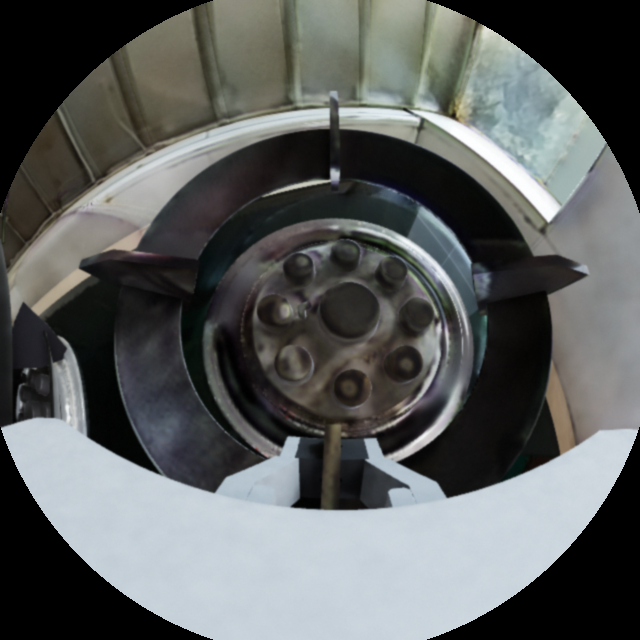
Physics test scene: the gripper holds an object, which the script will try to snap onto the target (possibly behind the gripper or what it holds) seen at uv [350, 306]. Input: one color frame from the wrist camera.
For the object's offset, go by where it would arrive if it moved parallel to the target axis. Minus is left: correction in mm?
9.8 mm

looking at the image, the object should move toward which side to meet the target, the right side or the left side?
the right side

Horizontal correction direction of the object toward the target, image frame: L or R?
R

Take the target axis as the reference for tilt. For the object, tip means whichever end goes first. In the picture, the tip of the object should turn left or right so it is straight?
left

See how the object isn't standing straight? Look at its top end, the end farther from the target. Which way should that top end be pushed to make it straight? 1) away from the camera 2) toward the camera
1

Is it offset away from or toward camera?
Toward
